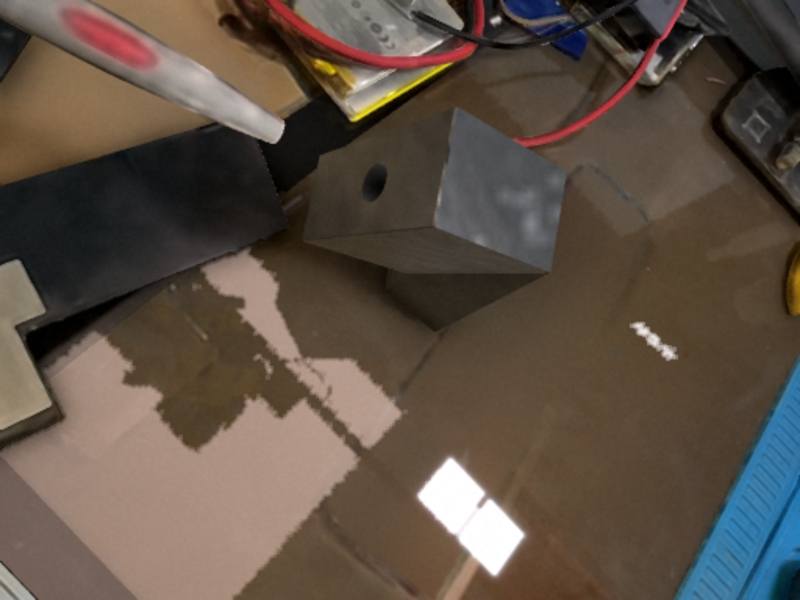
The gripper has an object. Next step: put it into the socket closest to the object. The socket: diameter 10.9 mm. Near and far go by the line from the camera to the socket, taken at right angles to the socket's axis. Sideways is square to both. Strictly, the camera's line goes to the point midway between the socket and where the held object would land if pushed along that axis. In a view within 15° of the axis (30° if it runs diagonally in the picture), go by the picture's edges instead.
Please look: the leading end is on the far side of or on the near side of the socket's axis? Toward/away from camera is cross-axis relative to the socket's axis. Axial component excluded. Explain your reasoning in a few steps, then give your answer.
Leading end at (278, 132), socket at (374, 182)
Gap along the axis ≈ 27.6 mm
Pushed straight in, it lands at (370, 172)
Its miss has a component of 7.2 px to the far side
Scale that way ≈ 1.89 px/mm
Offset = 7.2 / 1.89 = 3.8 mm
Answer: Far side

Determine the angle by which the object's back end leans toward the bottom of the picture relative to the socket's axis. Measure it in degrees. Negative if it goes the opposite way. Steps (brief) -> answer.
Leading end at (278, 132)
30 mm back along its center line: (149, 64)
If it were straight, that would be at (145, 75)
The difference has a component of 11.5 px toward the top of the picture
At about 4.99 px/mm, that's 11.5 / 4.99 = 2.3 mm
Its back end leans asin(2.3 / 30) = 4° that way, so its leading end points toward the bottom of the picture
Answer: -4
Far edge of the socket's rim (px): (364, 178)
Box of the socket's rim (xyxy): [362, 162, 387, 202]
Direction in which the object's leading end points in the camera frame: [0.74, 0.28, 0.61]
